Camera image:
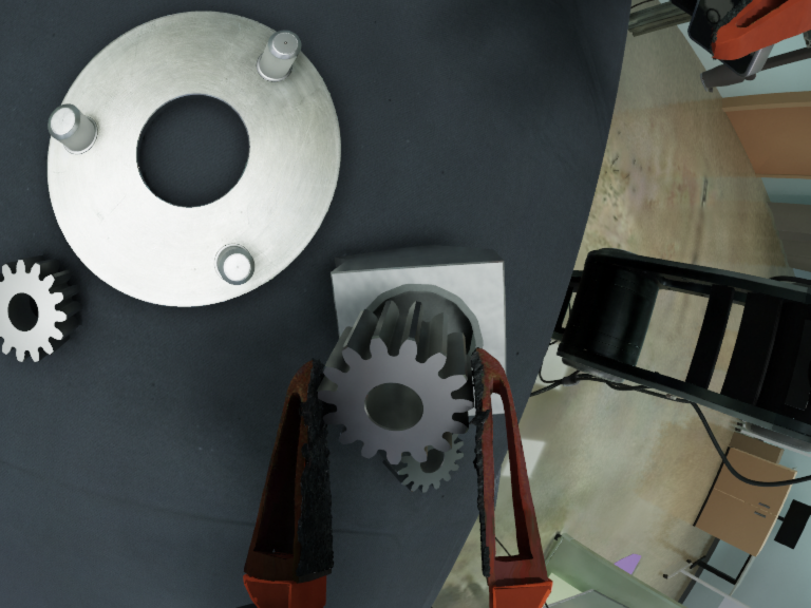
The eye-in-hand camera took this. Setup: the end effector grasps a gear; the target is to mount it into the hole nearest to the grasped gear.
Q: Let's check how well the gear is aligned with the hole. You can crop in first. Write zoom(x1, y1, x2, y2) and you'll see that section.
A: zoom(280, 190, 580, 490)
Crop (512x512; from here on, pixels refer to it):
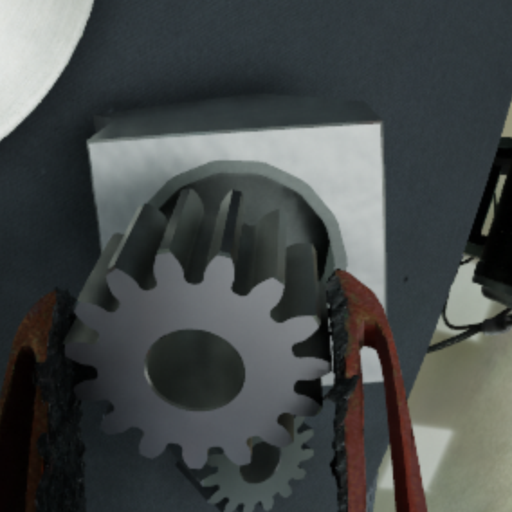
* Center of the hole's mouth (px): (236, 267)
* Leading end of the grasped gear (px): (210, 293)
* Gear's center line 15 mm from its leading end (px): (201, 336)
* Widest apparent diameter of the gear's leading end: 225 px
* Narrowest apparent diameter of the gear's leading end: 196 px
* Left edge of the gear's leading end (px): (99, 272)
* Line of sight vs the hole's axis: 21°
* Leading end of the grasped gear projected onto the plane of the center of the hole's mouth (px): (221, 245)

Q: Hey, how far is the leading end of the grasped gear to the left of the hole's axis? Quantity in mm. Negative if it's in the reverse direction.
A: 4.2

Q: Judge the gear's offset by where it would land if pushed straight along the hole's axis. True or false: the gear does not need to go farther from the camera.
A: False

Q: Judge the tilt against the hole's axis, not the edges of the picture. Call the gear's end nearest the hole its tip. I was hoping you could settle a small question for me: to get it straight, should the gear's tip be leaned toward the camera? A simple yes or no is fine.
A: No

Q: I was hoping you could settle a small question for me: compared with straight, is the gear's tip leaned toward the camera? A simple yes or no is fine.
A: Yes
